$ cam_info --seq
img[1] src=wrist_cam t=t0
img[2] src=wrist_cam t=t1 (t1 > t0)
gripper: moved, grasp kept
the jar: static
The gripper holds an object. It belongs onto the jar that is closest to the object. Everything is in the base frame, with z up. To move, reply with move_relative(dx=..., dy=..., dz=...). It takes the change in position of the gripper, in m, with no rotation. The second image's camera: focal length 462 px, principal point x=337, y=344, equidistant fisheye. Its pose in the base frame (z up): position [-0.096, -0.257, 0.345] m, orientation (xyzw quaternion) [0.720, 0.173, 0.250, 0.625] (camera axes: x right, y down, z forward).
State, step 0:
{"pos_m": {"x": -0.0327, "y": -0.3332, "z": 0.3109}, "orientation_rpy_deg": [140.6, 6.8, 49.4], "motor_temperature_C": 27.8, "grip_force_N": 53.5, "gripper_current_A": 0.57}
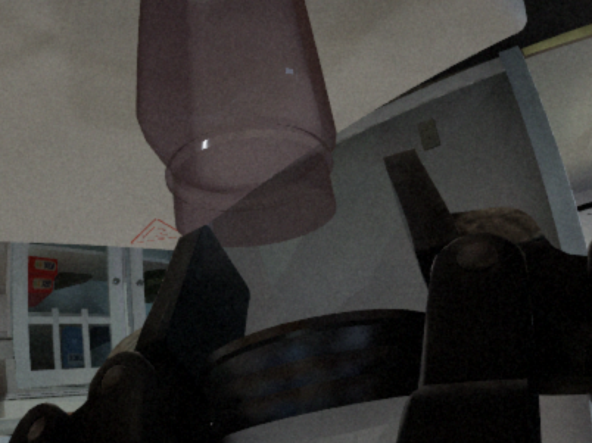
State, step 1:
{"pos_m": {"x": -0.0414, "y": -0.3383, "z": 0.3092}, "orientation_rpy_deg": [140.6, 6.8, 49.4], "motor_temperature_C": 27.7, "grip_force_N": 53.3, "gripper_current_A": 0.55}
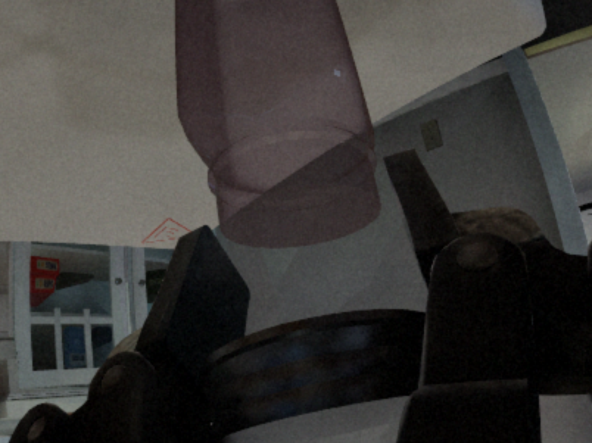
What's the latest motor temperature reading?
27.7 C
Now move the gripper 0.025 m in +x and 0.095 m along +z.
move_relative(dx=0.0250, dy=0.0000, dz=0.0950)
